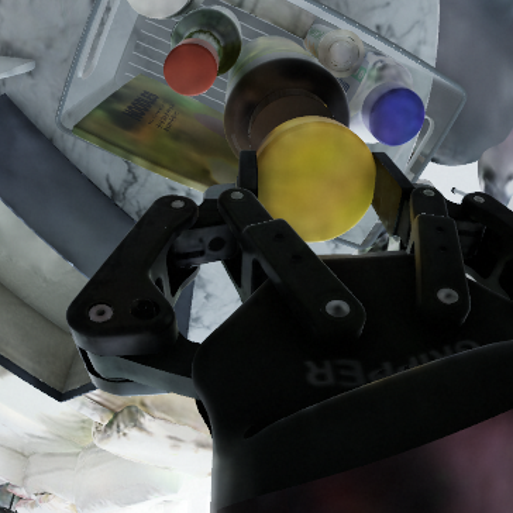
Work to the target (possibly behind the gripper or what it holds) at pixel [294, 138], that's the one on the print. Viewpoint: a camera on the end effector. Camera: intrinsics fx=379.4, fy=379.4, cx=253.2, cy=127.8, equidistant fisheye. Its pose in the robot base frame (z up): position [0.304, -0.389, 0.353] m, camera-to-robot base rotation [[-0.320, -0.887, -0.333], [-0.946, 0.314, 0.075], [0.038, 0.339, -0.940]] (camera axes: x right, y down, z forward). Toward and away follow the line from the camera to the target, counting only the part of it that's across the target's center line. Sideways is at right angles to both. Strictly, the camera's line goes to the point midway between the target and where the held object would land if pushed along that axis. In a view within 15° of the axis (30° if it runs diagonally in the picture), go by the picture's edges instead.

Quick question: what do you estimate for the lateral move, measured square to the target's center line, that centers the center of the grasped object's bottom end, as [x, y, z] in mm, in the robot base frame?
[3.4, 0.8, 0.0]

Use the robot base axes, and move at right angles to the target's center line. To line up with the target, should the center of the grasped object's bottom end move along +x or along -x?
+x
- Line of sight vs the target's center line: 23°
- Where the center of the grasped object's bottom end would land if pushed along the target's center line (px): (297, 143)
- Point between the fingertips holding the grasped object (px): (310, 167)

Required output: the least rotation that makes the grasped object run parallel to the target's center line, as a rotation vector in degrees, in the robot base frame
[-2, -8, 0]
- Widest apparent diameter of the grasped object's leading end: 120 px
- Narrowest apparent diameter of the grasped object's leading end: 111 px

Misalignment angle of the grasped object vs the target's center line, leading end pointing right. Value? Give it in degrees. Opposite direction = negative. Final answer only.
-3

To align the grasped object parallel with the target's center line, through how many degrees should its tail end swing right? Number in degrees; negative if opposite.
-3
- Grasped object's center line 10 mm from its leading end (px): (314, 182)
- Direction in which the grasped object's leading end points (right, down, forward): [-0.04, -0.20, 0.98]
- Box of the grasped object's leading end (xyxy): [249, 116, 367, 229]

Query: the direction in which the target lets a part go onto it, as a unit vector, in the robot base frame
[0.00, 0.00, -1.00]

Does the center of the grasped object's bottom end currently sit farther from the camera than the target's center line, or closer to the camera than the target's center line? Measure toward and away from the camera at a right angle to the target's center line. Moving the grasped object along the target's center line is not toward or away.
Farther
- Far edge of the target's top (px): (308, 176)

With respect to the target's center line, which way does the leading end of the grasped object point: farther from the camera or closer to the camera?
Farther

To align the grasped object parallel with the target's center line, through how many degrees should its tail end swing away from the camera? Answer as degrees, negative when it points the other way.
7
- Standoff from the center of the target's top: 38.0 mm
